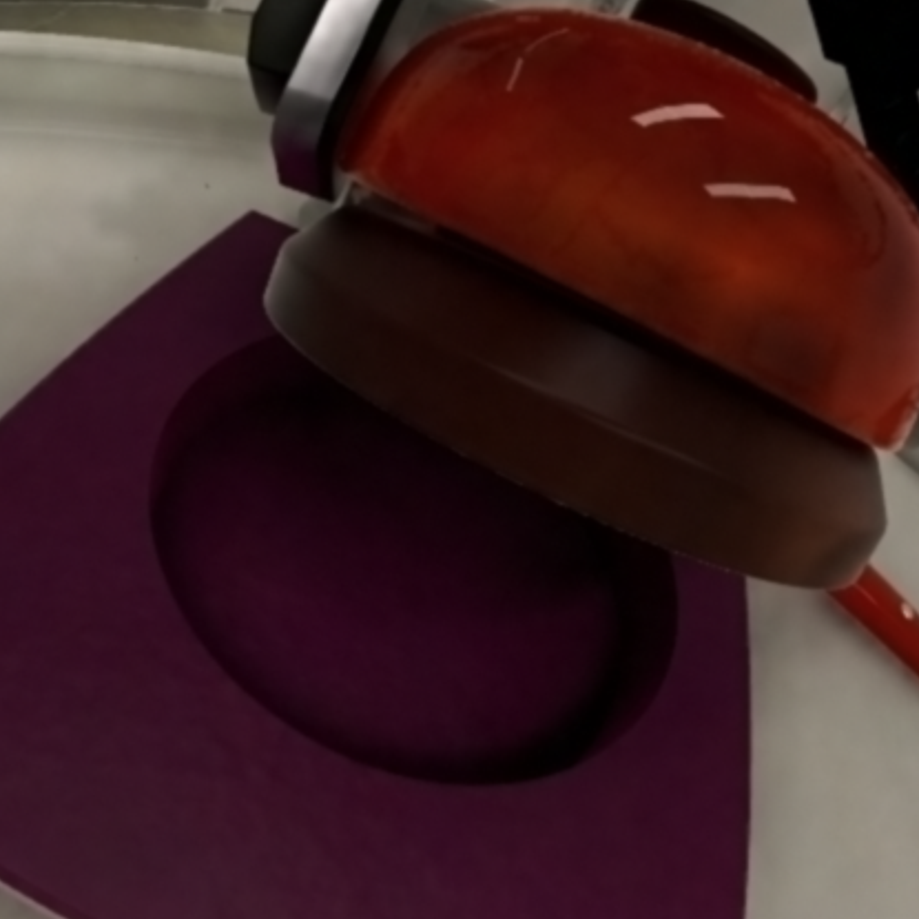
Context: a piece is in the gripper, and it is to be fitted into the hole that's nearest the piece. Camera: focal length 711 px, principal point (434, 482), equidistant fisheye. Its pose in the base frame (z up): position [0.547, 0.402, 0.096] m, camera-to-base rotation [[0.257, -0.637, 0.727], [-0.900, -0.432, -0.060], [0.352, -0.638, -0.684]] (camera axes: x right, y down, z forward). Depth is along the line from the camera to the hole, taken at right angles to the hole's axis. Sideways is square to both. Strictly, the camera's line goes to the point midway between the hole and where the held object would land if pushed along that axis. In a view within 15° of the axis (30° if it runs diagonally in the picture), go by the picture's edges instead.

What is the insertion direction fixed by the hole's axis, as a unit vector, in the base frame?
[0.00, 0.00, -1.00]
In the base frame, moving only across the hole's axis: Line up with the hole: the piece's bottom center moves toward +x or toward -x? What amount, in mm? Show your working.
Move to the right ≈ -7.3 mm, along [-0.17, -0.99, 0.00]
Move further from the camera ≈ -1.4 mm, along [0.99, -0.17, 0.00]
x: -7.3 × -0.17 + -1.4 × 0.99 = -0.1 mm
Answer: 0.1 mm -x
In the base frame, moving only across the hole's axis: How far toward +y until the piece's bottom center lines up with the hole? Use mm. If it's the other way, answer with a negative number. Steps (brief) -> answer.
Move to the right ≈ -7.3 mm, along [-0.17, -0.99, 0.00]
Move further from the camera ≈ -1.4 mm, along [0.99, -0.17, 0.00]
y: -7.3 × -0.99 + -1.4 × -0.17 = 7.5 mm
Answer: 7.5
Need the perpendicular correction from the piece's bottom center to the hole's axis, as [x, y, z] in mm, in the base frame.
[-0.2, 7.4, 0.0]
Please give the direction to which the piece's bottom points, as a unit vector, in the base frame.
[-0.40, -0.06, -0.92]
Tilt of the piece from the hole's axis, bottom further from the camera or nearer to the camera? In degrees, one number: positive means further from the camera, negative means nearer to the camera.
-23
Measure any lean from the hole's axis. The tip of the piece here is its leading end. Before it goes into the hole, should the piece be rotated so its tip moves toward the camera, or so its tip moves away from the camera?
It should be rotated so its tip moves away from the camera.
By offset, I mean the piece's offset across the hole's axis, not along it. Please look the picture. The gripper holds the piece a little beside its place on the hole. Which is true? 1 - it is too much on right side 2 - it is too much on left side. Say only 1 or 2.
1
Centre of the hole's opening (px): (441, 506)
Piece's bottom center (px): (575, 407)
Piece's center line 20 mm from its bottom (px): (648, 244)
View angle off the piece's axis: 80 deg
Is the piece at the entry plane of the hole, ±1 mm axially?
No
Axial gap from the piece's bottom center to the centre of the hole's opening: 23.1 mm
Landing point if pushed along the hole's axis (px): (491, 530)
